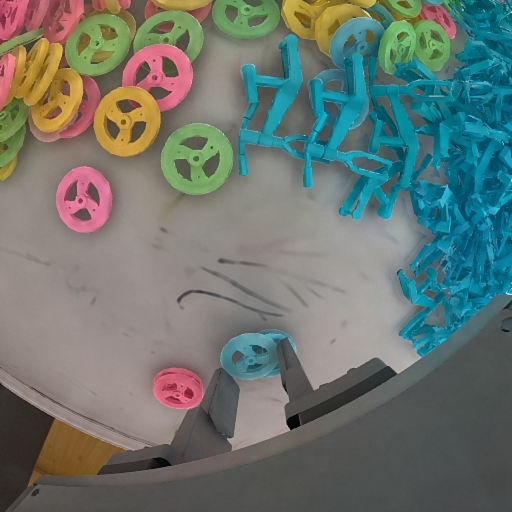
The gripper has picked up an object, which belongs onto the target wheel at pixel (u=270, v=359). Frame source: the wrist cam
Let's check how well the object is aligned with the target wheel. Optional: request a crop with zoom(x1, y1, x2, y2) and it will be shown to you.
zoom(150, 260, 330, 440)
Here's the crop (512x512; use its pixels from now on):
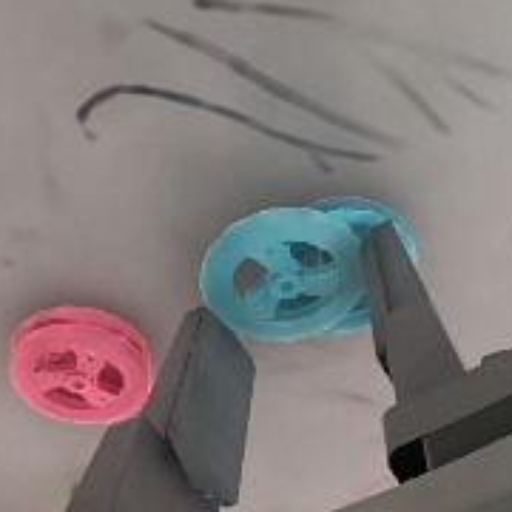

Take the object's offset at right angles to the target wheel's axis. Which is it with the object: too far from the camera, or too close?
Too close to the camera, 7.6 mm.

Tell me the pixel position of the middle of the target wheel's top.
[341, 283]

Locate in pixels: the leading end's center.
[284, 269]

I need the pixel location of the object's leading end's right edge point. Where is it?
[364, 250]

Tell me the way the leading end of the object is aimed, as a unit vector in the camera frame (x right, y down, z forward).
[-0.14, -0.32, 0.94]

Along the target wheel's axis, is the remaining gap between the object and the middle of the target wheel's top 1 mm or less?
Yes

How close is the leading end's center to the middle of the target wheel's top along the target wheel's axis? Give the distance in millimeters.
0.7 mm

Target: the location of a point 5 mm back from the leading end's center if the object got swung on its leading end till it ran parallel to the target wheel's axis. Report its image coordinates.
[287, 287]

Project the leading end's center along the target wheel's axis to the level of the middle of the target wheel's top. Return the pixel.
[283, 266]

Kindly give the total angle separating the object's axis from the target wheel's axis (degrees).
1°
